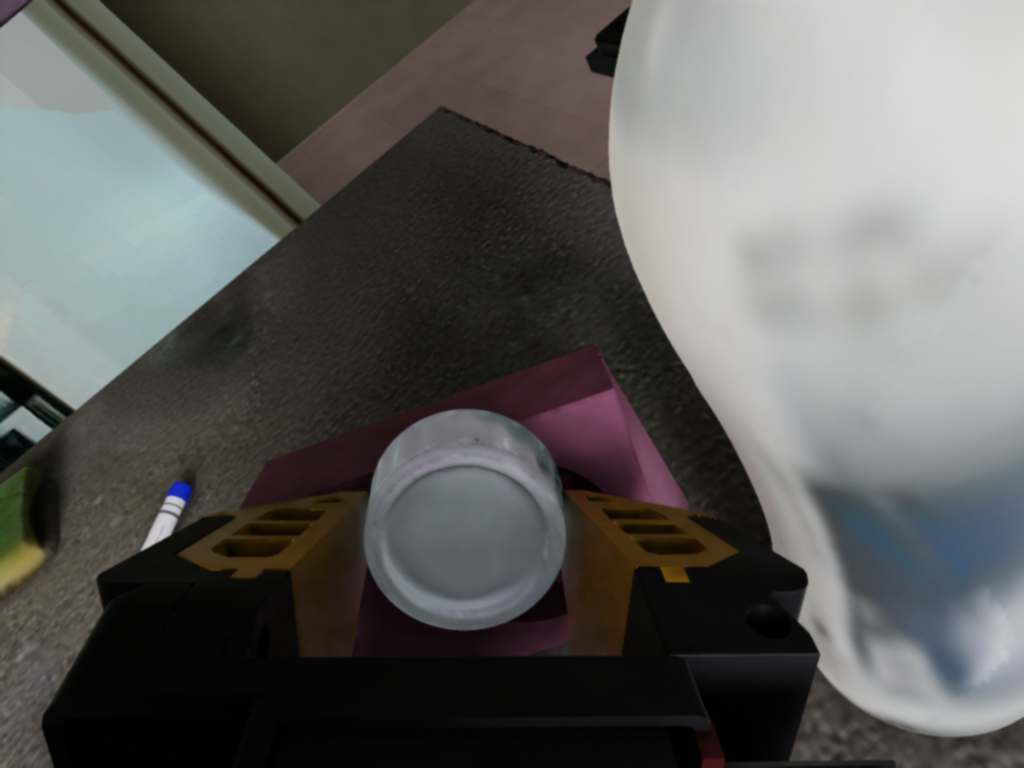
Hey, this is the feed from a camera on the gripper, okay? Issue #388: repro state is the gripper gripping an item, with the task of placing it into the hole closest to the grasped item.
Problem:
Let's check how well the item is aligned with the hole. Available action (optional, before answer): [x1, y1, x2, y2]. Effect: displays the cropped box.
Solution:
[120, 130, 740, 750]
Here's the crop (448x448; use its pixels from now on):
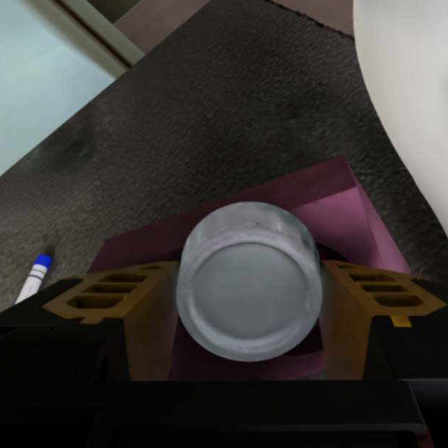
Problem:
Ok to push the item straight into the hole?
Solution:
No. Swing the item's back end 8° away from the viewer, pivoting on its leading end. Move the item 15 mm to the right and 19 mm away from the viewer. Then slide it straight in.
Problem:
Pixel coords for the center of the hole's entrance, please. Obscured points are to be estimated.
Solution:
(294, 301)
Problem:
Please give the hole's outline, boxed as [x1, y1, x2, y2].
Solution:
[225, 240, 362, 355]
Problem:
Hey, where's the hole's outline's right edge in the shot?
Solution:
(362, 298)
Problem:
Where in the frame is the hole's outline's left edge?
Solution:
(224, 304)
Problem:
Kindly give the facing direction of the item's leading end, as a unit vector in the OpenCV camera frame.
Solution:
[-0.05, -0.25, 0.97]
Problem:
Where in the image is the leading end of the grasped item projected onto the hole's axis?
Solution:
(295, 312)
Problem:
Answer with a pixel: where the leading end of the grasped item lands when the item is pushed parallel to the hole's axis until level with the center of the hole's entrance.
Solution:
(251, 256)
